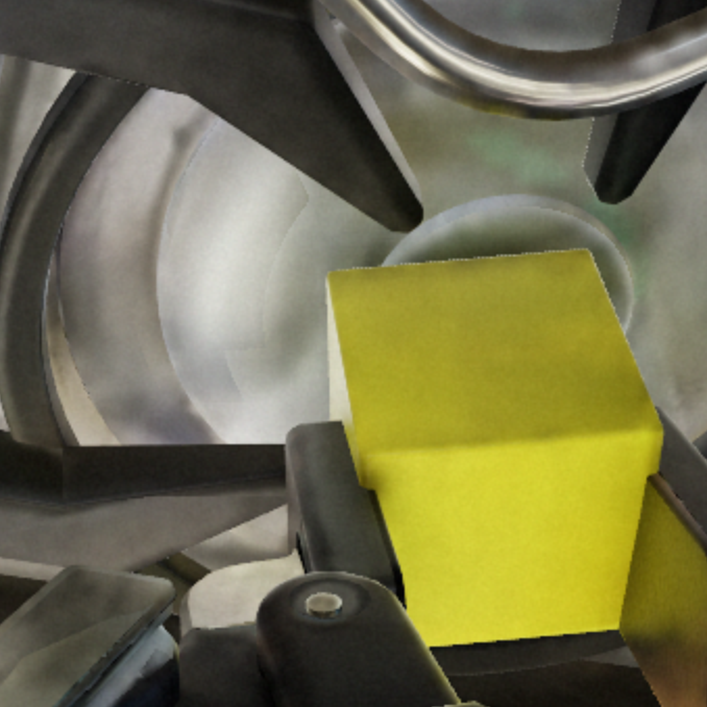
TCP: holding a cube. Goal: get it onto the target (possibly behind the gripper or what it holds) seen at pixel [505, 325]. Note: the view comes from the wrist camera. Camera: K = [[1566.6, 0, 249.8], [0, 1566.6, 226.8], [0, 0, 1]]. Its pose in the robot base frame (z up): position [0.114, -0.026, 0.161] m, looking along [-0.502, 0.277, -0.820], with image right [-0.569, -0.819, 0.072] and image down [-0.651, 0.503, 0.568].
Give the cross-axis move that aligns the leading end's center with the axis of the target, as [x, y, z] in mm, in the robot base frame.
[-0.2, -6.8, 0.0]
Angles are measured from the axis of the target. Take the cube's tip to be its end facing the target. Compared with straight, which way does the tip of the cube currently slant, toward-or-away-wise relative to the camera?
Toward the camera
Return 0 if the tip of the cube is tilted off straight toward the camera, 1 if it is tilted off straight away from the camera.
0
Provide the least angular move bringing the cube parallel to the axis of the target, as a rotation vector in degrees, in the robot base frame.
[1, 1, 0]
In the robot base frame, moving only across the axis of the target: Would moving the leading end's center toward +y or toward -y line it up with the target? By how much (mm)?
-y, 7 mm
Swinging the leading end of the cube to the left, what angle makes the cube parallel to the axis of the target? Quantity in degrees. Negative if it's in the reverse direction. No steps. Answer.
0
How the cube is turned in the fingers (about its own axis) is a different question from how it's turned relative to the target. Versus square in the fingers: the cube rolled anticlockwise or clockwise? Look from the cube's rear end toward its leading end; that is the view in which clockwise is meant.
Anticlockwise
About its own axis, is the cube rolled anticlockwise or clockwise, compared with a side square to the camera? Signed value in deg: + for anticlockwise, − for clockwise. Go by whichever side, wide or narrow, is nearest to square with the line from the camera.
-13
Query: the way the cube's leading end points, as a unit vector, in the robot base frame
[0.02, -0.01, -1.00]
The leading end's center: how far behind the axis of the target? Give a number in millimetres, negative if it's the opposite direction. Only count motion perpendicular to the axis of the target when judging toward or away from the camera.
2
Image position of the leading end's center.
(454, 357)
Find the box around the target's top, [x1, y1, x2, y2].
[378, 219, 632, 421]
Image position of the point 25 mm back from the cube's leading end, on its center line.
(498, 518)
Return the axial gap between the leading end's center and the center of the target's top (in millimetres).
1 mm
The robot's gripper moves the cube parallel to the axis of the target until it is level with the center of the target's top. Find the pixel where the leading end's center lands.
(453, 352)
